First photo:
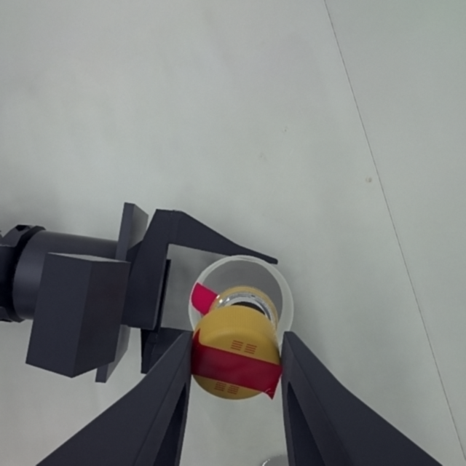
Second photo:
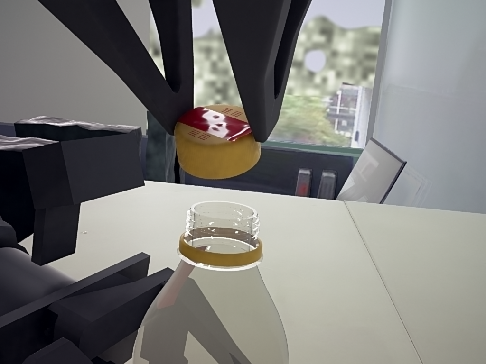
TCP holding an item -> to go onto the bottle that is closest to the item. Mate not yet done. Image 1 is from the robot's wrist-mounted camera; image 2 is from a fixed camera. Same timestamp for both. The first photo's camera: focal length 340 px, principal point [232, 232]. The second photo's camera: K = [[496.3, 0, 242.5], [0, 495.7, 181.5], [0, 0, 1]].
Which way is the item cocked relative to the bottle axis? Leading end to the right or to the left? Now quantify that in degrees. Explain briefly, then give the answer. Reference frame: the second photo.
Leading end at [219, 154]
10 mm back along its center line: [216, 130]
If it were straight, that would be at [221, 126]
The difference has a component of 4.2 px to the left
At about 2.86 px/mm, that's 4.2 / 2.86 = 1.5 mm
Its tail end leans asin(1.5 / 10) = 9° that way, so its leading end points to the right
Answer: 9° right
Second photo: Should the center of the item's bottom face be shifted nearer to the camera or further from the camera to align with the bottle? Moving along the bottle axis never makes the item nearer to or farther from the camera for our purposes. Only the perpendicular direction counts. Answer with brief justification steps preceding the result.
Leading end at [219, 154], bottle at [224, 209]
Gap along the axis ≈ 20.4 mm
Pushed straight on, it lands at [215, 208]
Its miss has a component of 0.7 px further from the camera
Scale that way ≈ 0.77 px/mm
Offset = 0.7 / 0.77 = 0.9 mm
Answer: Nearer
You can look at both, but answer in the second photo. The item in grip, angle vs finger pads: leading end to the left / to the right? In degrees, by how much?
0°
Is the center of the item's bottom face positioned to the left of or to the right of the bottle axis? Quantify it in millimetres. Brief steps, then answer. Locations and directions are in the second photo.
Leading end at [219, 154], bottle at [224, 209]
Gap along the axis ≈ 20.4 mm
Pushed straight on, it lands at [215, 208]
Its miss has a component of 8.7 px to the left
Scale that way ≈ 2.72 px/mm
Offset = 8.7 / 2.72 = 3.2 mm
Answer: 3.2 mm left
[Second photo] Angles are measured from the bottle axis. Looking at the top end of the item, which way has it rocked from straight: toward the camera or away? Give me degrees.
Toward the camera, 25°
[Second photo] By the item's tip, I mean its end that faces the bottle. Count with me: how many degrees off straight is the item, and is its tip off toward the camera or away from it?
25 degrees, away from the camera.
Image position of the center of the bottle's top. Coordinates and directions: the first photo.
[243, 328]
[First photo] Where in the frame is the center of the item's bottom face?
[235, 341]
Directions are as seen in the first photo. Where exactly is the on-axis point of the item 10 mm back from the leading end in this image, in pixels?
[235, 361]
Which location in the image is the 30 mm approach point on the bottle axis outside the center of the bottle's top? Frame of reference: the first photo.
[244, 347]
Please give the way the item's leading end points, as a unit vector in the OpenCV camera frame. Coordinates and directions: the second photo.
[0.06, 0.79, 0.61]
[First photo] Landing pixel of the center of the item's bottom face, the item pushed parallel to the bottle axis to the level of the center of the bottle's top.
[235, 328]
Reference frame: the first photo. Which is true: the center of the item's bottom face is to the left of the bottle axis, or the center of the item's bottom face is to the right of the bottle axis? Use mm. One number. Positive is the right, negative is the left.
-3.3
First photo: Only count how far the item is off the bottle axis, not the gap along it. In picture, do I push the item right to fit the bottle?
Yes
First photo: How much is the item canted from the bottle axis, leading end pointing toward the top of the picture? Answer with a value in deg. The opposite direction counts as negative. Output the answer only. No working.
26
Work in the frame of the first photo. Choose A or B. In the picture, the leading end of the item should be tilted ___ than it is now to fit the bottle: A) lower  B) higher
A
